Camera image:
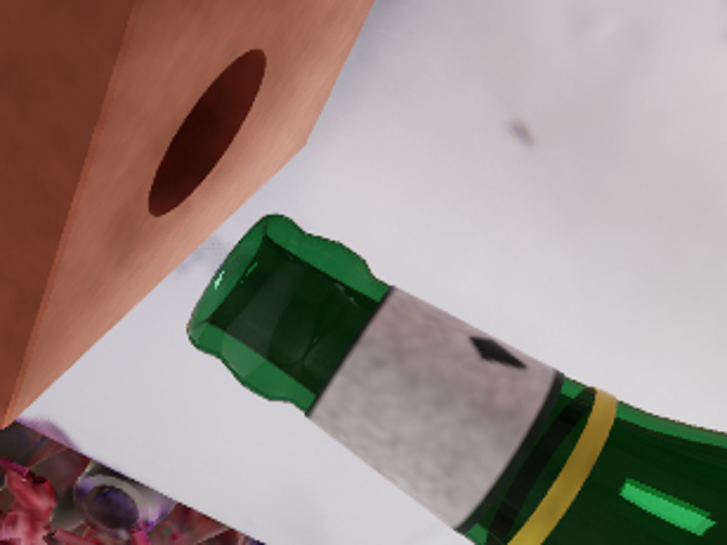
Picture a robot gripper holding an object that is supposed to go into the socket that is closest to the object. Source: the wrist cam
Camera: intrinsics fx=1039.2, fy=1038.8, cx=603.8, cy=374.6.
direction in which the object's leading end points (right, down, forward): [-0.82, -0.54, -0.18]
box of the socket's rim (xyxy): [148, 48, 265, 216]
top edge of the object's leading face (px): (273, 209)
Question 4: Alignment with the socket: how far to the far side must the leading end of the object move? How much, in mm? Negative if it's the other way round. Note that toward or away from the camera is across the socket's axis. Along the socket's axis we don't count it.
11.2
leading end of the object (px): (229, 274)
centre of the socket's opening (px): (209, 133)
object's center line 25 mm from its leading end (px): (359, 356)
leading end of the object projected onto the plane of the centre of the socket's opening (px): (133, 213)
